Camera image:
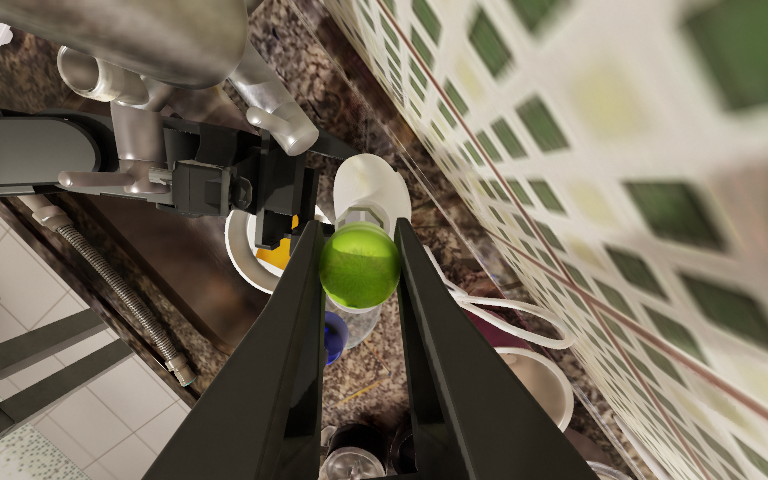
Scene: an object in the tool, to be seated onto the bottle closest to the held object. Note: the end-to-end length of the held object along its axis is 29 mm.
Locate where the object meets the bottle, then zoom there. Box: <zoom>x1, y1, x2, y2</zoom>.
<zoom>290, 190, 440, 340</zoom>
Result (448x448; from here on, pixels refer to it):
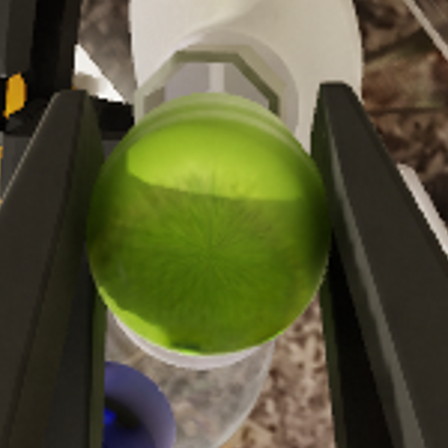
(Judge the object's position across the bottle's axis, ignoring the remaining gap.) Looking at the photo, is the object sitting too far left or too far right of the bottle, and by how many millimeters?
Too far right, 1.4 mm
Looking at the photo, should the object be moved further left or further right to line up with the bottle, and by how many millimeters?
Further left, 1.4 mm
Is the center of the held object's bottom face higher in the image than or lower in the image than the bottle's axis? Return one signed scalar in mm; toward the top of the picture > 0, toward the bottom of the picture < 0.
-8.0
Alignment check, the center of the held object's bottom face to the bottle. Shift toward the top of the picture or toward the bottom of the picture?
Up
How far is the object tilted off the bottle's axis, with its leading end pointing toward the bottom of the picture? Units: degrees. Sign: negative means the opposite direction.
4
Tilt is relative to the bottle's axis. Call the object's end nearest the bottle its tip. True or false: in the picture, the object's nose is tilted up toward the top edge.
False
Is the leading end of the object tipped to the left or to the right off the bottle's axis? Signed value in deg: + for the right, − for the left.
-10
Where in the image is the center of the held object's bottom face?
(210, 192)
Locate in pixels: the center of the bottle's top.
(205, 125)
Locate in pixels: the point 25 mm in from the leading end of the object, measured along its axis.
(210, 244)
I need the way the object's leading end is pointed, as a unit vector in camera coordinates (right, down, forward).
[-0.09, -0.15, 0.98]
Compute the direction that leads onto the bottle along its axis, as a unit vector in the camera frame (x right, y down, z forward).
[0.10, -0.22, 0.97]
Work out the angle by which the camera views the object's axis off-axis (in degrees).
12°
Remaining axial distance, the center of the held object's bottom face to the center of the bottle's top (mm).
4.8 mm
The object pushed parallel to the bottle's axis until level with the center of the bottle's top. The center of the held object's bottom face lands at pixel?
(217, 182)
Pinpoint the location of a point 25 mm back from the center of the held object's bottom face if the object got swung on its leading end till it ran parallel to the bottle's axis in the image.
(164, 261)
